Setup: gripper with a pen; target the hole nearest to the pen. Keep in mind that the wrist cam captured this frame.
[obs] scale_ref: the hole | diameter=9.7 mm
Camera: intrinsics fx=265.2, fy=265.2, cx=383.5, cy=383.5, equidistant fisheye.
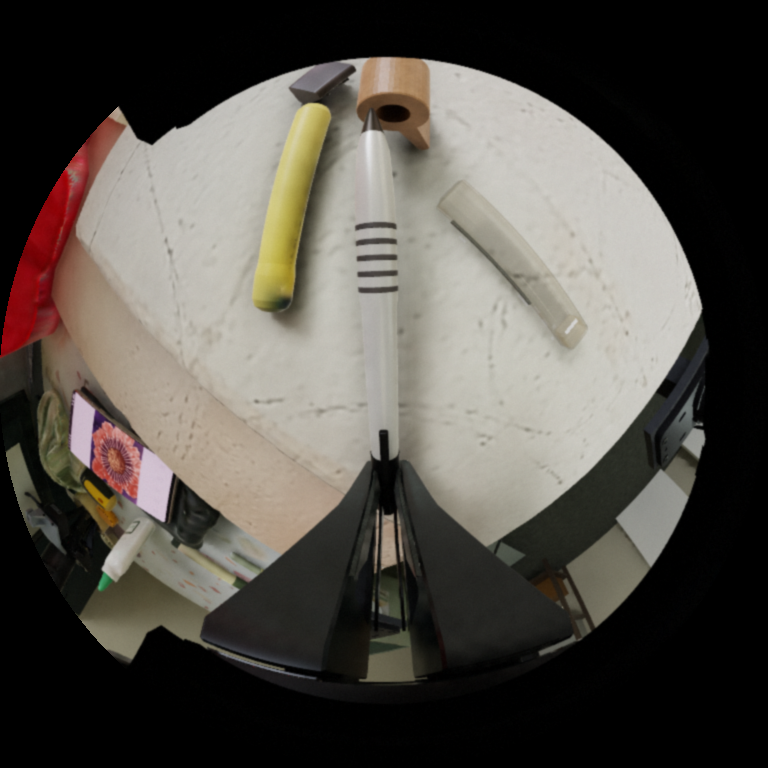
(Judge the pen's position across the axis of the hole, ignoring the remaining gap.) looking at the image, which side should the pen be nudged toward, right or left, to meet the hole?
right
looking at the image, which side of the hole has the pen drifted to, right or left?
left
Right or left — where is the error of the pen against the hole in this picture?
Left
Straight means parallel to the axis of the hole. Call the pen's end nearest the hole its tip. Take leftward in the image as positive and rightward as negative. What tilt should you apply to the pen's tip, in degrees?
-5°
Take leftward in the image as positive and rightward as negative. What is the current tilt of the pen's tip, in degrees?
5°
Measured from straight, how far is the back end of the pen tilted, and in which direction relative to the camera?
5°, away from the camera
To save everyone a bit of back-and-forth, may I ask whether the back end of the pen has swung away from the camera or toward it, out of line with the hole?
Away
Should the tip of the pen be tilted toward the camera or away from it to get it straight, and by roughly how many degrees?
Away from the camera, 5°
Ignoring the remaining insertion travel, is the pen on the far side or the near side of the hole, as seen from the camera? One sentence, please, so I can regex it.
It is on the near side.
